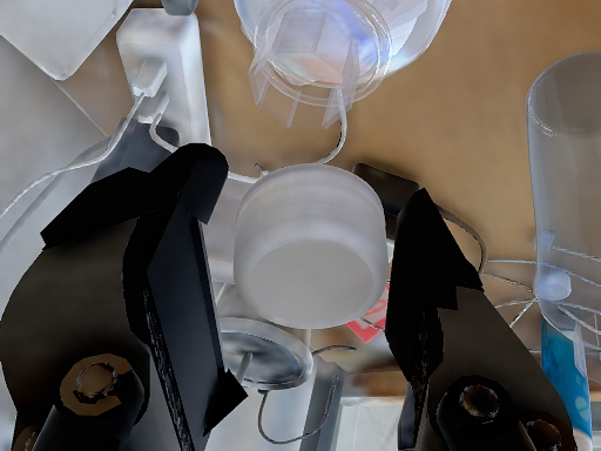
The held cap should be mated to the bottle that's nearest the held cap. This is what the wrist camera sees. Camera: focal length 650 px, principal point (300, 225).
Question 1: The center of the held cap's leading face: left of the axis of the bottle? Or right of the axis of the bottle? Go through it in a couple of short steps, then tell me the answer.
Leading end at (310, 220), bottle at (299, 90)
Gap along the axis ≈ 30.6 mm
Pushed straight on, it lands at (335, 121)
Its miss has a component of 42.0 px right
Scale that way ≈ 4.37 px/mm
Offset = 42.0 / 4.37 = 9.6 mm
Answer: right
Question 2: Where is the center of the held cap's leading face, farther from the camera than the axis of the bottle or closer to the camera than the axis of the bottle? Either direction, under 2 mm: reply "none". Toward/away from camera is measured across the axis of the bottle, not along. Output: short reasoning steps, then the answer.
Leading end at (310, 220), bottle at (299, 90)
Gap along the axis ≈ 30.6 mm
Pushed straight on, it lands at (335, 121)
Its miss has a component of 19.7 px farther from the camera
Scale that way ≈ 3.34 px/mm
Offset = 19.7 / 3.34 = 5.9 mm
Answer: farther
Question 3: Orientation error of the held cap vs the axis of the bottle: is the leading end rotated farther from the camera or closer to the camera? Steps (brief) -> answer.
Leading end at (310, 220)
10 mm back along its center line: (310, 255)
If it were straight, that would be at (300, 259)
The difference has a component of 5.1 px closer to the camera
At about 3.03 px/mm, that's 5.1 / 3.03 = 1.7 mm
Its tail end leans asin(1.7 / 10) = 10° that way, so its leading end points farther from the camera
Answer: farther
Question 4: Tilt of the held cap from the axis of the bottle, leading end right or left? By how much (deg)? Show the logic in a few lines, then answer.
Leading end at (310, 220)
10 mm back along its center line: (310, 255)
If it were straight, that would be at (300, 259)
The difference has a component of 8.4 px right
At about 5.17 px/mm, that's 8.4 / 5.17 = 1.6 mm
Its tail end leans asin(1.6 / 10) = 9° that way, so its leading end points left
Answer: left, 9°
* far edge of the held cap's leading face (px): (296, 269)
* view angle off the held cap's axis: 43°
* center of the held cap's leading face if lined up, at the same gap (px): (269, 189)
